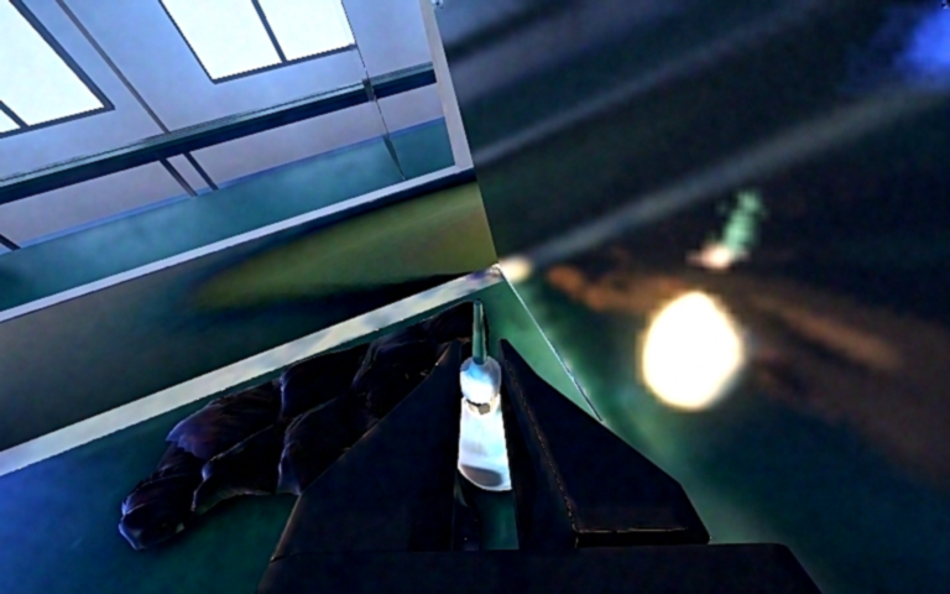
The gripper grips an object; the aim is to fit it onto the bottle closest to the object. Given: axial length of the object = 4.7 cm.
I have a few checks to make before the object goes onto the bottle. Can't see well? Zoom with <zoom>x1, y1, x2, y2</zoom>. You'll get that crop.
<zoom>410, 300, 540, 430</zoom>
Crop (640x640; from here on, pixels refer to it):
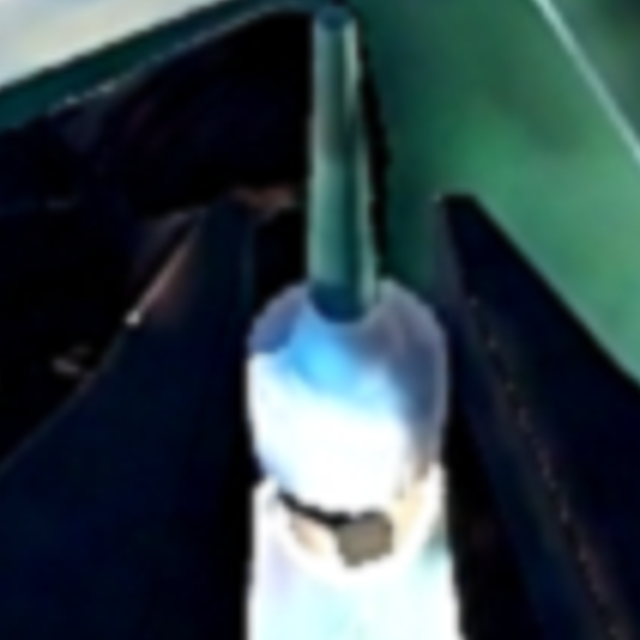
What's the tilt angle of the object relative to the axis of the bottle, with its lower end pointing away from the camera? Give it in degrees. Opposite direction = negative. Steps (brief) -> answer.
If it were straight, the object would be seen about 31° from end-on
It's seen about 29° from end-on
Its tail end leans 31 - 29 = 2° toward the camera, so its lower end points away from the camera
Final answer: 2
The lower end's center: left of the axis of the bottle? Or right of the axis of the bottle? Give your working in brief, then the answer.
Lower end at [348, 421], bottle at [339, 457]
Gap along the axis ≈ 5.6 mm
Pushed straight on, it lands at [359, 455]
Its miss has a component of 19.7 px right
Scale that way ≈ 11.83 px/mm
Offset = 19.7 / 11.83 = 1.7 mm
Final answer: Right
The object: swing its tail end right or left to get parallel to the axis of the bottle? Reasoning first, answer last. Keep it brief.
Lower end at [348, 421]
30 mm back along its center line: [339, 193]
If it were straight, that would be at [273, 193]
The difference has a component of 63.0 px right
At about 14.82 px/mm, that's 63.0 / 14.82 = 4.3 mm
Its tail end leans asin(4.3 / 30) = 8° that way, so its lower end points left
Final answer: Left
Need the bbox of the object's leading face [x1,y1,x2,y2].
[249, 334, 447, 518]
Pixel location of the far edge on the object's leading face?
[320, 338]
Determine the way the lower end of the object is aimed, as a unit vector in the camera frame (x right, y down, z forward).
[0.03, 0.72, 0.69]
